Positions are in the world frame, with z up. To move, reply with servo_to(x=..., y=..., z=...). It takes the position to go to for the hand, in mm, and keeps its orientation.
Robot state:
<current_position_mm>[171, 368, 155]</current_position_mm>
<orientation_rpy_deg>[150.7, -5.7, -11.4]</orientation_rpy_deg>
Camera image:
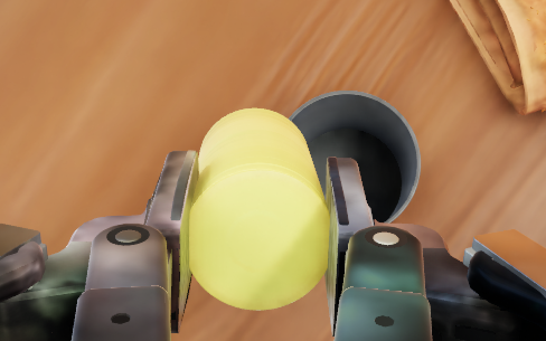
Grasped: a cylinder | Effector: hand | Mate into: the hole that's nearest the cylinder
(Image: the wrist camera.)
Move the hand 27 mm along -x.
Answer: servo_to(x=144, y=368, z=155)
